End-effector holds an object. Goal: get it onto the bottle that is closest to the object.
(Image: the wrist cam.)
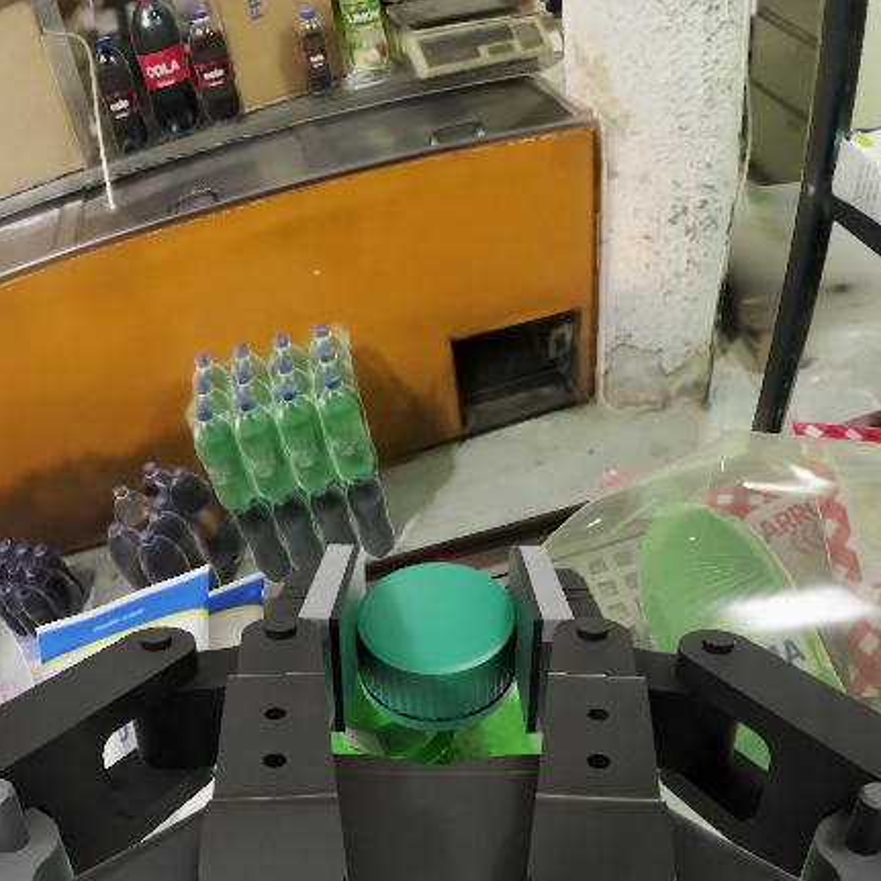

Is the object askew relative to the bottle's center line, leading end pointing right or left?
left
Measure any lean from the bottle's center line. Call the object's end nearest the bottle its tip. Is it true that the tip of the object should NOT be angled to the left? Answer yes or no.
yes
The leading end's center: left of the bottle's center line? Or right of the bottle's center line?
right
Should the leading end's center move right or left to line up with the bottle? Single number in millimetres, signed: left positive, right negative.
12.6
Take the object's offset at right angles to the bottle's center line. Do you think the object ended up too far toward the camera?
Yes
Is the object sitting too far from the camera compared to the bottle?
No
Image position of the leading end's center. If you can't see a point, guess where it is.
(437, 668)
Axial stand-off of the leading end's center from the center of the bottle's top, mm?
5.8 mm
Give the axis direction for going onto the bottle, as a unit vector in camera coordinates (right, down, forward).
[0.10, 0.72, 0.68]
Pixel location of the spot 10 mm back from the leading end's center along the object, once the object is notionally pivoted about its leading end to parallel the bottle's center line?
(431, 644)
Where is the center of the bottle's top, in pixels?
(376, 679)
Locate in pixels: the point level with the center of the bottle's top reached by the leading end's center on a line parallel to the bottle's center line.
(441, 681)
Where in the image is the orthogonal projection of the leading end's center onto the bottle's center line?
(371, 666)
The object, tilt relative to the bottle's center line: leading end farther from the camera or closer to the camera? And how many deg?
10° closer
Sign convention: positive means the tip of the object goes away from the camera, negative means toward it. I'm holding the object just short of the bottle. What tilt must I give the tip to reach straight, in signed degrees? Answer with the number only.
10
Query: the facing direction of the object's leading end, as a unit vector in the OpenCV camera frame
[0.01, 0.86, 0.51]
